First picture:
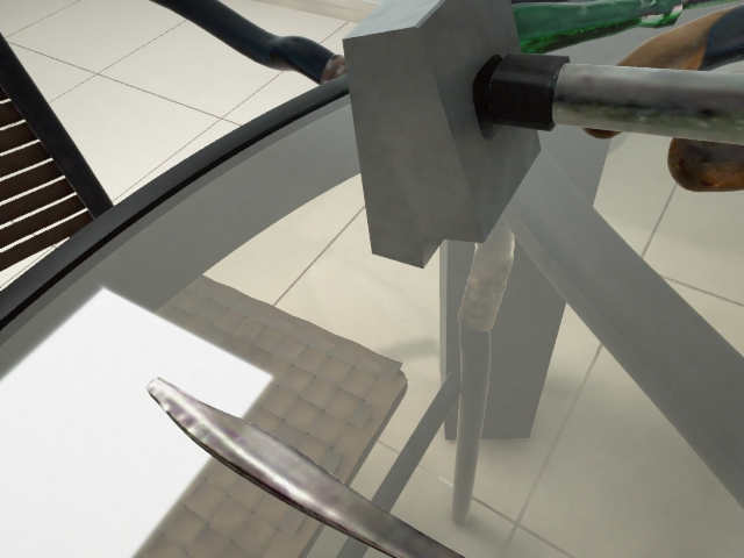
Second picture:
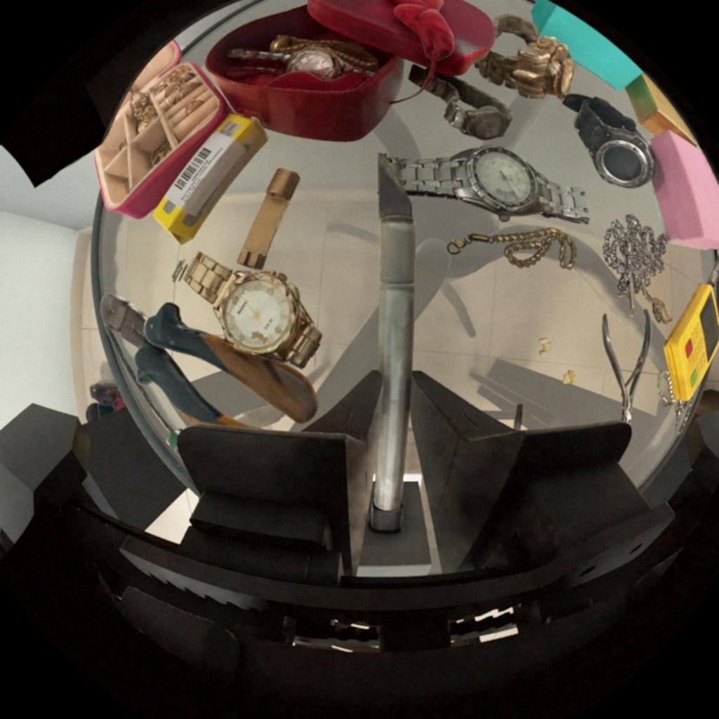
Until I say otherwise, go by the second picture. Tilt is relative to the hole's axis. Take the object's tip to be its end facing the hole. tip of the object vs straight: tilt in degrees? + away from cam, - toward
-10°

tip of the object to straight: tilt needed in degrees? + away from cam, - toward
+10°

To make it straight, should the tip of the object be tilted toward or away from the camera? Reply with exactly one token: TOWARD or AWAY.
AWAY

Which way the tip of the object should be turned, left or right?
It should be turned to the left.

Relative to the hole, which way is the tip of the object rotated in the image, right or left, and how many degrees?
Right, 3 degrees

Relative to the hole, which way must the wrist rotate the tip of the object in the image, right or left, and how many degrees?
Left, 3 degrees

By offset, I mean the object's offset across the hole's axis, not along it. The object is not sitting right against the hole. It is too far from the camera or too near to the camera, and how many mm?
Too near to the camera, by 2 mm.
